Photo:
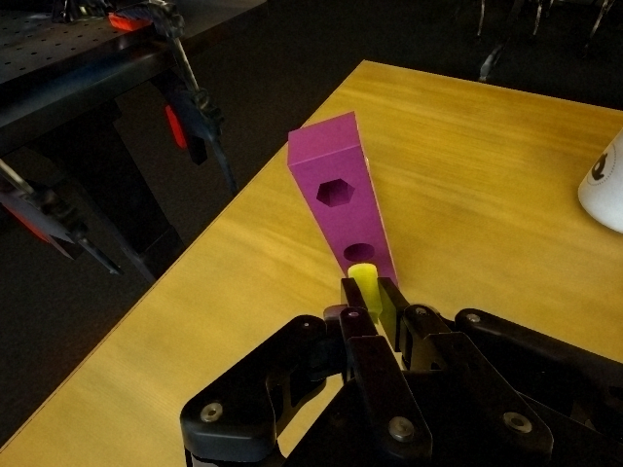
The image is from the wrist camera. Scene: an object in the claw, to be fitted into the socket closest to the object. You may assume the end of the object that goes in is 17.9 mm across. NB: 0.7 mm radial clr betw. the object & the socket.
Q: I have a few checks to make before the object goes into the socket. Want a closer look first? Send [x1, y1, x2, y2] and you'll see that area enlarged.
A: [320, 190, 440, 310]
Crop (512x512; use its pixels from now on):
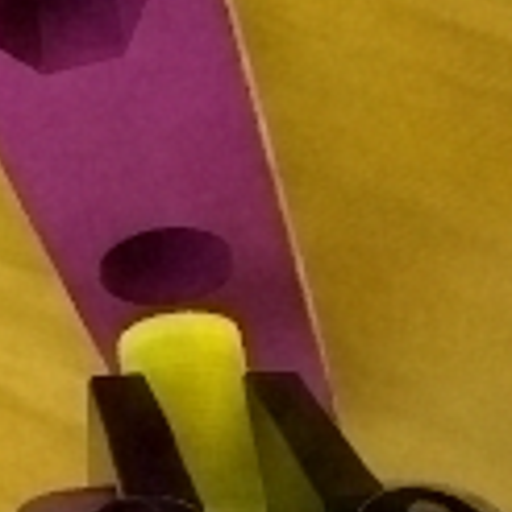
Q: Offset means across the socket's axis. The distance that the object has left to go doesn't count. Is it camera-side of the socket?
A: Yes.
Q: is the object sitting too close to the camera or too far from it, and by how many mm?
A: too close to the camera, 1.6 mm
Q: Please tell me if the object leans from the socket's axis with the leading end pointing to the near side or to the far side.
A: near side
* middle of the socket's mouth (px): [166, 268]
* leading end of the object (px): [178, 338]
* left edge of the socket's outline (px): [98, 277]
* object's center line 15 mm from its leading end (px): [192, 445]
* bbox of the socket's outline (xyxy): [97, 227, 235, 306]
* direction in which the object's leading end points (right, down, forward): [-0.03, -0.84, 0.54]
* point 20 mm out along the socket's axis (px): [184, 393]
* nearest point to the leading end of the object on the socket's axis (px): [177, 344]
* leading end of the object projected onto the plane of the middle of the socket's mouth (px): [167, 261]
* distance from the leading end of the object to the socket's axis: 1.6 mm
